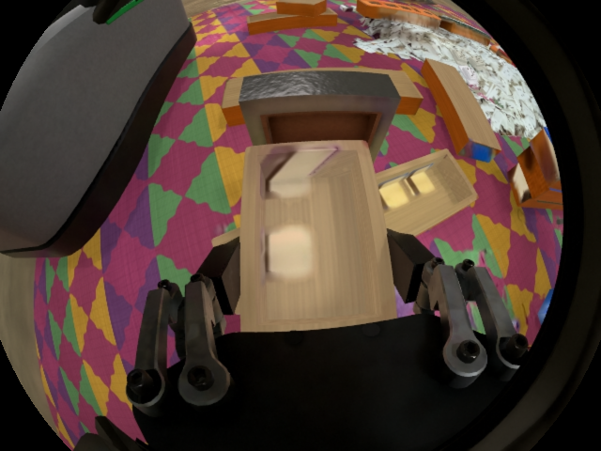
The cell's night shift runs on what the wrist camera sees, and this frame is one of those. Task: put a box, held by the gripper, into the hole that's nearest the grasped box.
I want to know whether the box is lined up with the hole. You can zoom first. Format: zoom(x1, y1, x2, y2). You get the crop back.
zoom(90, 0, 450, 360)
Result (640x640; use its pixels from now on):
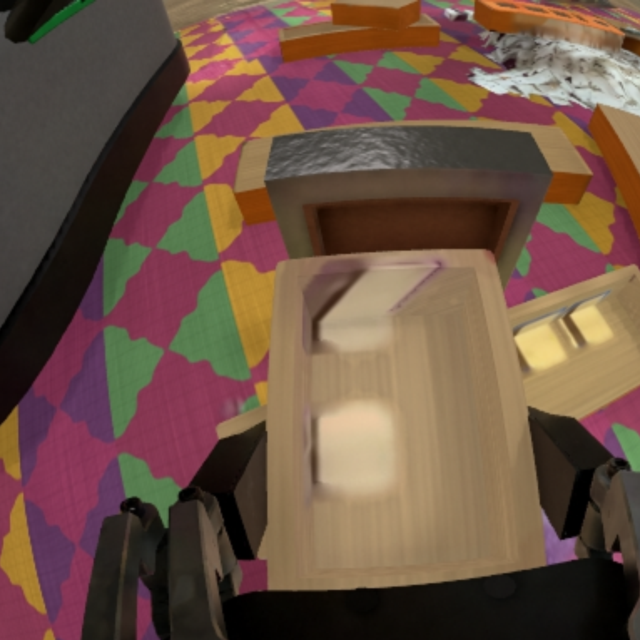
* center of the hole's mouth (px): (411, 237)
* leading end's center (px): (385, 283)
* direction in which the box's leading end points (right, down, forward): [-0.05, -0.95, 0.32]
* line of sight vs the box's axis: 54 deg
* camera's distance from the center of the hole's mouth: 17.3 cm
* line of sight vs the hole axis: 48 deg
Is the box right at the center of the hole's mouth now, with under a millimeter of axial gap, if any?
no
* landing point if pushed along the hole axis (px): (381, 231)
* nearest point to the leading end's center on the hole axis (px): (418, 289)
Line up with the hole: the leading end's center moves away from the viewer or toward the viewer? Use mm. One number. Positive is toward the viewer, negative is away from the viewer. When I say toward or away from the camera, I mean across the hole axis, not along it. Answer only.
-5.8
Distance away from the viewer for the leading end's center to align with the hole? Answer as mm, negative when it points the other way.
5.8
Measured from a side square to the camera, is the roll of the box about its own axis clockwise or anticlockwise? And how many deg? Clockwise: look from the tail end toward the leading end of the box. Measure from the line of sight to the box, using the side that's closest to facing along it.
clockwise, 2 deg
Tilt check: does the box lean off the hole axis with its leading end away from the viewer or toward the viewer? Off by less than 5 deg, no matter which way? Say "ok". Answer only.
ok
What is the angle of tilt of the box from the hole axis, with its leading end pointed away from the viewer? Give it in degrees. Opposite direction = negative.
0
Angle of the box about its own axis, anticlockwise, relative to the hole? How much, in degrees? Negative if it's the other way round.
0
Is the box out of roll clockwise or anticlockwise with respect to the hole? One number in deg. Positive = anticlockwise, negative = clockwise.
0
